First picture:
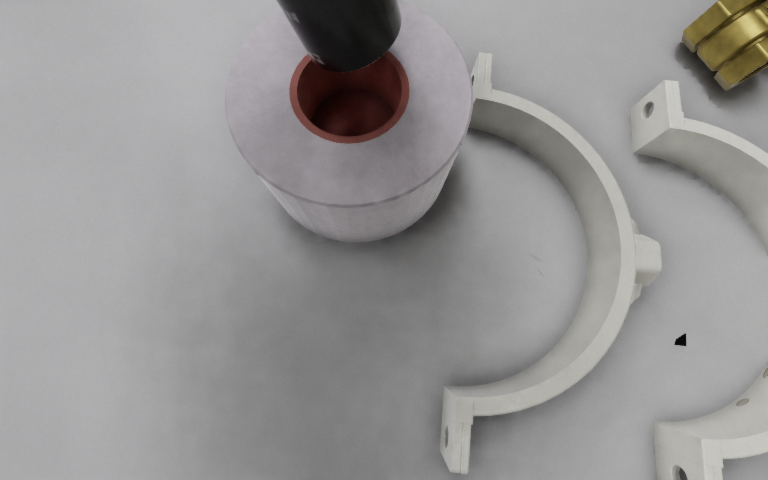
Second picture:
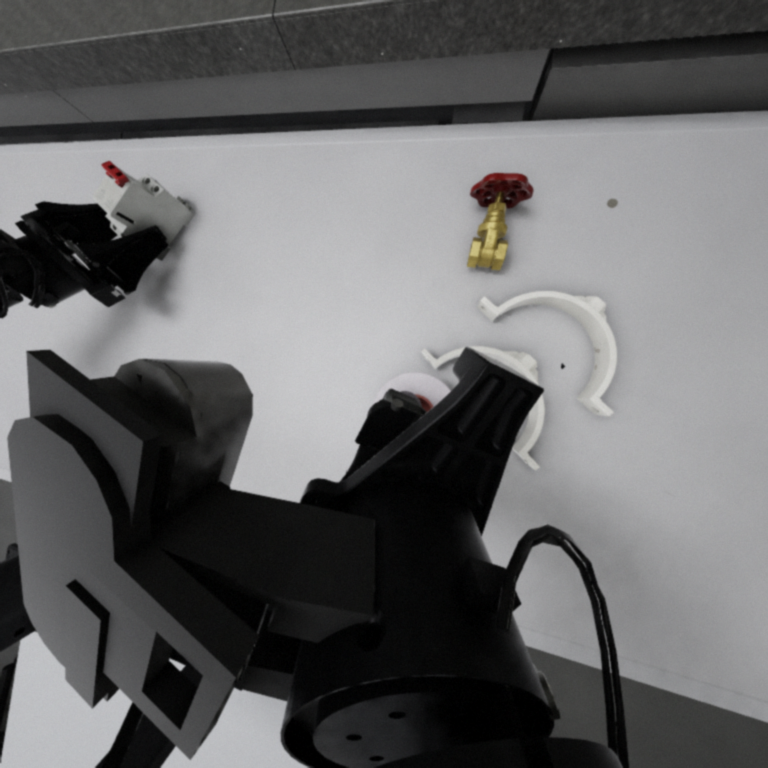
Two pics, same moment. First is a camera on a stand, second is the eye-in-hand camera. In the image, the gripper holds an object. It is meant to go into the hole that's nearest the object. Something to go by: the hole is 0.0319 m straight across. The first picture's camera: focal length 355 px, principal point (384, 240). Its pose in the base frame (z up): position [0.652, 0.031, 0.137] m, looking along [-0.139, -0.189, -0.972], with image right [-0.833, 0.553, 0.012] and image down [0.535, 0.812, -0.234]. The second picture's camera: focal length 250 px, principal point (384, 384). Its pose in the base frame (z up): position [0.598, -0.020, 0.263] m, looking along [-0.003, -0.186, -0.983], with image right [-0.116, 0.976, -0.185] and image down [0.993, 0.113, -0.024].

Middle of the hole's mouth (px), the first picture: (349, 89)
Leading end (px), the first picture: (354, 34)
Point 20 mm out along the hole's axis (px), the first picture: (342, 37)
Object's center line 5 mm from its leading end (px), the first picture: (347, 19)
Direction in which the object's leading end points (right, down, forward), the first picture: [0.27, 0.30, 0.92]
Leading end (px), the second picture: (406, 406)
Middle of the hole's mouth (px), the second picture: (414, 415)
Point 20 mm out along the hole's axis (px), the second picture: (412, 417)
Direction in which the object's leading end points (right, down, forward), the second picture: [0.41, -0.14, 0.90]
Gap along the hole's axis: 0.0109 m
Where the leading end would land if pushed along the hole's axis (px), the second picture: (407, 406)
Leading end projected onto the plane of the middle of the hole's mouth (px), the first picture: (356, 62)

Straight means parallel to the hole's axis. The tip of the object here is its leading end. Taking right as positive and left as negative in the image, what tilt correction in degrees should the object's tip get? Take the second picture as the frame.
-14°

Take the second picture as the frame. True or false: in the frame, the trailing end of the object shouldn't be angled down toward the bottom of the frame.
True

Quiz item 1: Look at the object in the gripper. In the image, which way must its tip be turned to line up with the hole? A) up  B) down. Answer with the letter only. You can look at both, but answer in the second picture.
B

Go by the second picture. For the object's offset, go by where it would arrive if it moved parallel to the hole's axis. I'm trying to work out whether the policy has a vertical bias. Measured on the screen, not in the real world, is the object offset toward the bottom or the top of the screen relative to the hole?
Top

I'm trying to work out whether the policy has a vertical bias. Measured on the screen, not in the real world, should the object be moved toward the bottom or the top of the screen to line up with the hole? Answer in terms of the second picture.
Bottom

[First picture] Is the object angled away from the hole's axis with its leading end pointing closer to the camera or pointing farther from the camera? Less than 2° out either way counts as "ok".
Closer

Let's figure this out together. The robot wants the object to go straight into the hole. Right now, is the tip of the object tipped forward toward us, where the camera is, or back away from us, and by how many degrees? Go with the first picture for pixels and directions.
Forward toward us, 6 degrees.
